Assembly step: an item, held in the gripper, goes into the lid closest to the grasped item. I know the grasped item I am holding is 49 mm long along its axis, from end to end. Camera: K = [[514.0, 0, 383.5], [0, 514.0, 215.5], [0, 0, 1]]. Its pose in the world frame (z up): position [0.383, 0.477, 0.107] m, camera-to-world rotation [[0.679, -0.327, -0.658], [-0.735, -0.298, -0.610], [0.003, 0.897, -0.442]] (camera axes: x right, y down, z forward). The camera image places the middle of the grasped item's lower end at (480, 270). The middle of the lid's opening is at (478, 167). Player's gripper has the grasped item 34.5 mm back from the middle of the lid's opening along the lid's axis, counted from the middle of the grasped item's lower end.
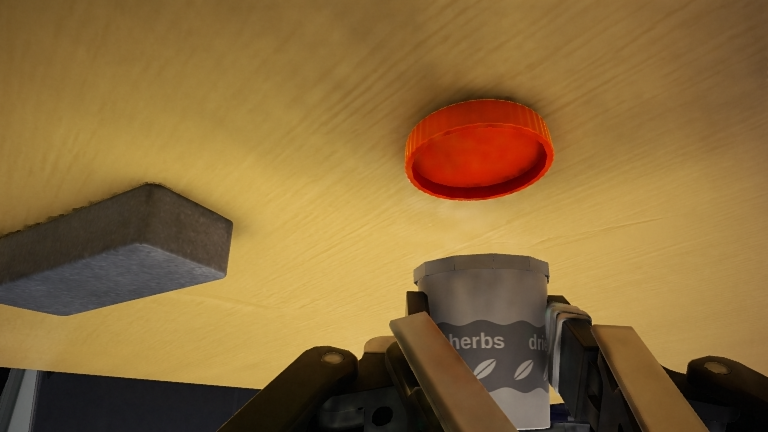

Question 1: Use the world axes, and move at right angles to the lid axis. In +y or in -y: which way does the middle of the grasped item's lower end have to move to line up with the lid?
+y
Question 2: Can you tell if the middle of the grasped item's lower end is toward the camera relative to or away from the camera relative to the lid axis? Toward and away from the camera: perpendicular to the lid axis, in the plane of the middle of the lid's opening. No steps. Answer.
away
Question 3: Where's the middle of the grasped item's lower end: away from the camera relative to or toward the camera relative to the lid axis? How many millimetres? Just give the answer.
11 mm away
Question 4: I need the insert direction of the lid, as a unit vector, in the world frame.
[0.00, 0.00, -1.00]
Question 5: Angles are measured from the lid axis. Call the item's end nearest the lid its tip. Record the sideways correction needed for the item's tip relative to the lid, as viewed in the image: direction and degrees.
Left, 2°
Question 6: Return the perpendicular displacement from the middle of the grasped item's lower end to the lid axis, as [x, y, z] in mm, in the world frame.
[8.2, 7.1, 0.0]
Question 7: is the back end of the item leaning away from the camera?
yes
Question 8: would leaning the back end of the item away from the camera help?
no
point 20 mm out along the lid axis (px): (483, 218)
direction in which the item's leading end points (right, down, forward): [0.01, -0.95, 0.33]
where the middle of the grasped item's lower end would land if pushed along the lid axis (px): (472, 182)
